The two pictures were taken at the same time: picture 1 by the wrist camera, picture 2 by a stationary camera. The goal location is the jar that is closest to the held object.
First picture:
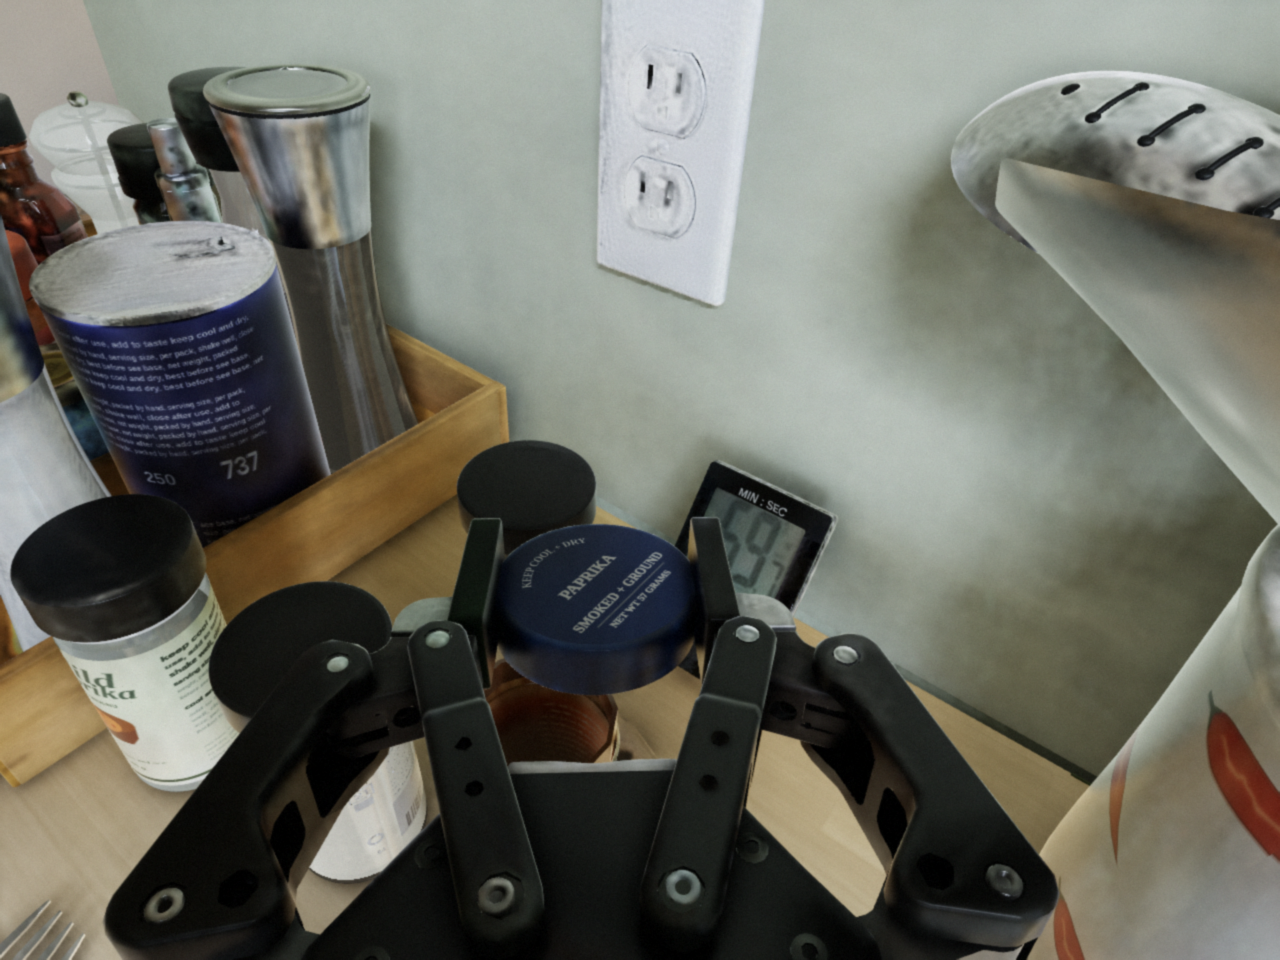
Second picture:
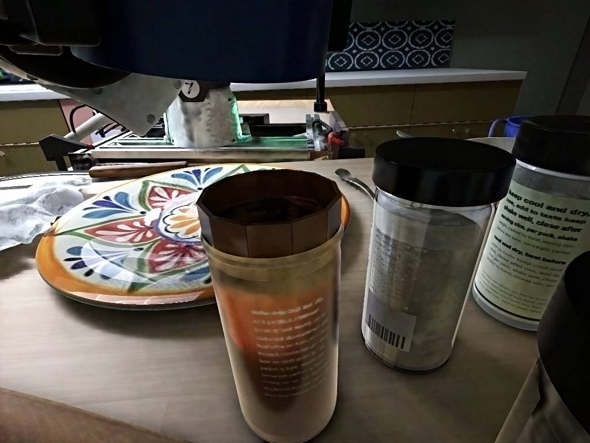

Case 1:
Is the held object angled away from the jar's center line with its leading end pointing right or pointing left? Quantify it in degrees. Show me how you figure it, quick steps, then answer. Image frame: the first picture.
Leading end at x=596, y=622
10 mm back along its center line: x=595, y=590
If it were straight, that would be at x=596, y=595
The difference has a component of 0.7 px left
At about 4.12 px/mm, that's 0.7 / 4.12 = 0.2 mm
Its top leans asin(0.2 / 10) = 1° that way, so its leading end points right
Answer: Right, 1°
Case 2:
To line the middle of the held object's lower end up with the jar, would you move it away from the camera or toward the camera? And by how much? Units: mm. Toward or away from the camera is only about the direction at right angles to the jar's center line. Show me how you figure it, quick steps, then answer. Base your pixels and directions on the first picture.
The first picture: leading end at x=596, y=622, jar at x=538, y=713
The second picture: leading end at x=210, y=58, jar at x=269, y=191
Let g be the gap along the axis, d the offset away from the first picture's camera, and s the offset to the right in the first picture
s ≈ 15.3 mm
In the first picture it looks 20.8 mm out along the axis: 0.55 g + 0.83 d - 0.05 s = 20.8
In the second picture it looks 29.5 mm out along the axis: 0.93 g - 0.29 d - 0.24 s = 29.5
Solving: g = 36.3 mm, d = 1.9 mm
Answer: Toward, 1.9 mm
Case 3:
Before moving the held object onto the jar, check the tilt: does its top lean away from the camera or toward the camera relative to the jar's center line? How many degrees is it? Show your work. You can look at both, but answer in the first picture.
Leading end at x=596, y=622
10 mm back along its center line: x=595, y=590
If it were straight, that would be at x=596, y=595
The difference has a component of 5.3 px away from the camera
At about 3.11 px/mm, that's 5.3 / 3.11 = 1.7 mm
Its top leans asin(1.7 / 10) = 10° that way, so its leading end points toward the camera
Answer: Away, 10°
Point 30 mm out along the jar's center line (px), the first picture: x=535, y=645
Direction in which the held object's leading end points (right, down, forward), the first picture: [-0.02, 0.86, 0.51]
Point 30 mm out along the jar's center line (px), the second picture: x=261, y=85
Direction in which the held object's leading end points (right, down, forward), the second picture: [-0.10, 0.82, 0.56]
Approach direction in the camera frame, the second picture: [0.03, 0.88, 0.47]
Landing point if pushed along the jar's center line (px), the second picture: x=232, y=209
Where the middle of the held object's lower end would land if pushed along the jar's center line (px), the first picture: x=593, y=706
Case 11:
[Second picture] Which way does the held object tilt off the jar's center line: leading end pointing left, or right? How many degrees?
Left, 7°
